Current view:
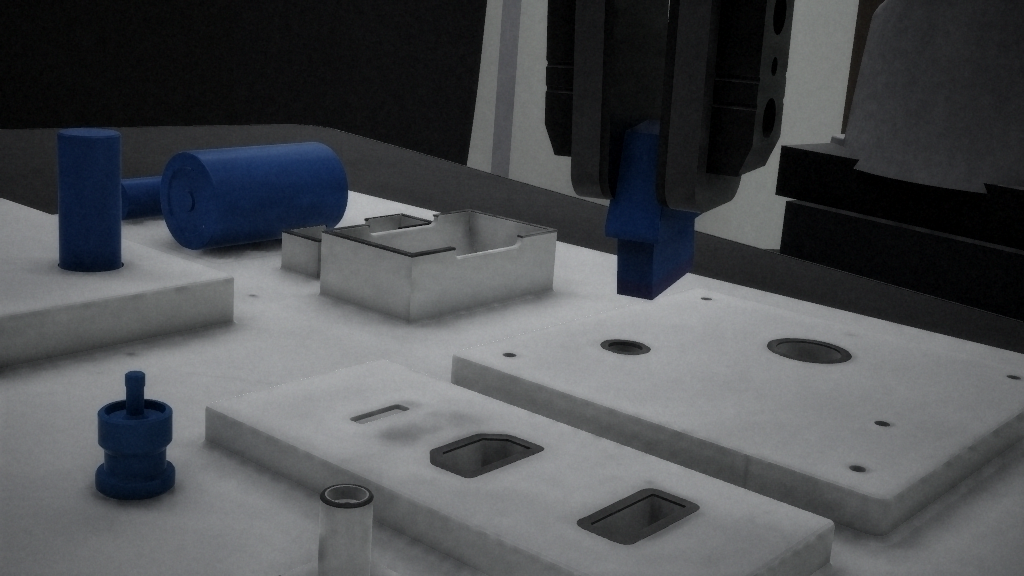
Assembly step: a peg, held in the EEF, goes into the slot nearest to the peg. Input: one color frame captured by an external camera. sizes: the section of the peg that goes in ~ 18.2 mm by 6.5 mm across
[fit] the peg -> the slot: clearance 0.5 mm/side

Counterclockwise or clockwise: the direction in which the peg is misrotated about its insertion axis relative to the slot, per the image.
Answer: counterclockwise
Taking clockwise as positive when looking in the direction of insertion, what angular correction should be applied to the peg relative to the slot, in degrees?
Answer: 11°
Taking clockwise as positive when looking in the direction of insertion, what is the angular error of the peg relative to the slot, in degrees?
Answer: -11°
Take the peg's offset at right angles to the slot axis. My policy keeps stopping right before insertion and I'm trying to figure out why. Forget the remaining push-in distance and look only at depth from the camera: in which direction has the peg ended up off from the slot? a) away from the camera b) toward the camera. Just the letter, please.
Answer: a
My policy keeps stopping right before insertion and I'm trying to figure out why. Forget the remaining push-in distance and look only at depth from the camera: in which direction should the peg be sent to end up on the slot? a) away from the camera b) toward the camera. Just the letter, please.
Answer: b
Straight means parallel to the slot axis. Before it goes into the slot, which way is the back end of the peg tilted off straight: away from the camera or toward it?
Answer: The back end is tilted 6° toward the camera.
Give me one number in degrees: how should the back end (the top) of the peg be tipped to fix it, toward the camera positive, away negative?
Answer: -6°
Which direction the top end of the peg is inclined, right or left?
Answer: It is inclined to the left.
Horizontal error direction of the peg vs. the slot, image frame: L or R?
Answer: L
